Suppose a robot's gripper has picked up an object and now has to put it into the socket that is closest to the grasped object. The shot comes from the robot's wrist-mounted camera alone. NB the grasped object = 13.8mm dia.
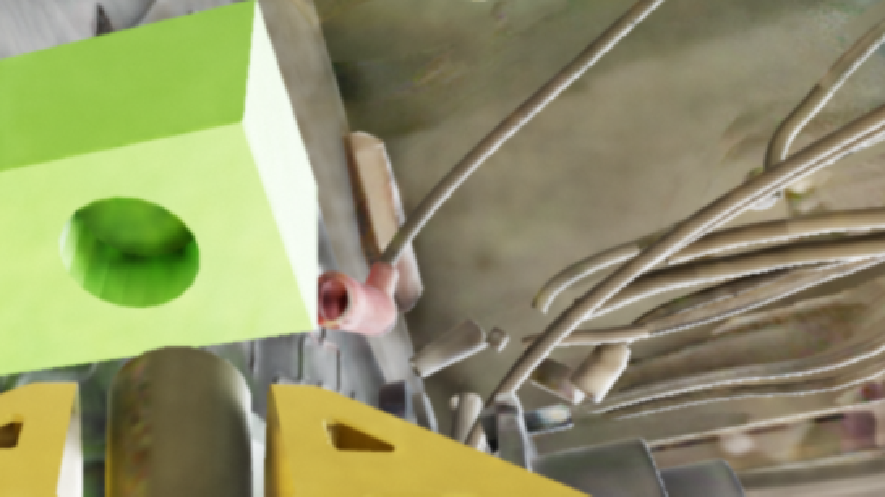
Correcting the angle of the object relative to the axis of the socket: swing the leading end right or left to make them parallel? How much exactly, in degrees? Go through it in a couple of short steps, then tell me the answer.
Leading end at (178, 397)
10 mm back along its center line: (179, 482)
If it were straight, that would be at (166, 484)
The difference has a component of 12.4 px right
At about 11.32 px/mm, that's 12.4 / 11.32 = 1.1 mm
Its back end leans asin(1.1 / 10) = 6° that way, so its leading end points left
So: 6° right

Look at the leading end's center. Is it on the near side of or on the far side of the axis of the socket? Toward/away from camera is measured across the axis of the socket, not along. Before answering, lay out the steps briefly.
Leading end at (178, 397), socket at (129, 254)
Gap along the axis ≈ 34.5 mm
Pushed straight in, it lands at (209, 183)
Its miss has a component of 84.6 px to the near side
Scale that way ≈ 6.03 px/mm
Offset = 84.6 / 6.03 = 14.0 mm
So: near side

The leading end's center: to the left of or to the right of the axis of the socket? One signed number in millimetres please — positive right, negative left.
8.4
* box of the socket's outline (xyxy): [59, 197, 199, 307]
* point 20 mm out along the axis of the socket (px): (103, 367)
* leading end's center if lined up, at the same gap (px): (78, 472)
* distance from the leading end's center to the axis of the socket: 16.4 mm
